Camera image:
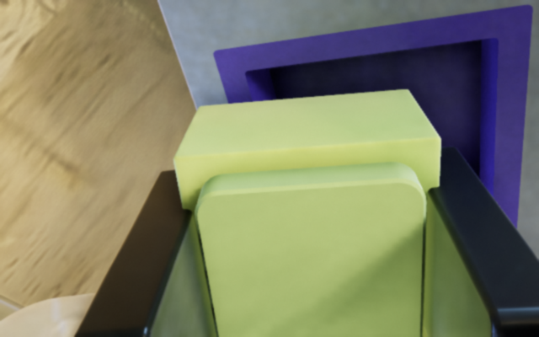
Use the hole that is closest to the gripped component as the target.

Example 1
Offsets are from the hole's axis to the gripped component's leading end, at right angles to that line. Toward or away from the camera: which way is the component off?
Away from the camera
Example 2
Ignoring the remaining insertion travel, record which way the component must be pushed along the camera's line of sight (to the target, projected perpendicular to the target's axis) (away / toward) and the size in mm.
Toward, 4 mm
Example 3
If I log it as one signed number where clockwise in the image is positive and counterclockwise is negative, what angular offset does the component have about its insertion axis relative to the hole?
5.9°
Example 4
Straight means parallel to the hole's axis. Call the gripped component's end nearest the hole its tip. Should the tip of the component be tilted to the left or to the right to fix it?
The tip should be tilted to the right.
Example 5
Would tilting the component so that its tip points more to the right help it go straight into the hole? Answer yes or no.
yes
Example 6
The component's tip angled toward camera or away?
away
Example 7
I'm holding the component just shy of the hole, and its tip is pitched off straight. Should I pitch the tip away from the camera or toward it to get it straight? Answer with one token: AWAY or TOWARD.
TOWARD
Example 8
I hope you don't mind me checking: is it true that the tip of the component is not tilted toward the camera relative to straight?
Yes
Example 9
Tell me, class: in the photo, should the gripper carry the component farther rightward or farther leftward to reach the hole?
It should carry it farther rightward.
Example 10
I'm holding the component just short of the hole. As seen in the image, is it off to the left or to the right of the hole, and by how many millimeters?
To the left, 10 mm
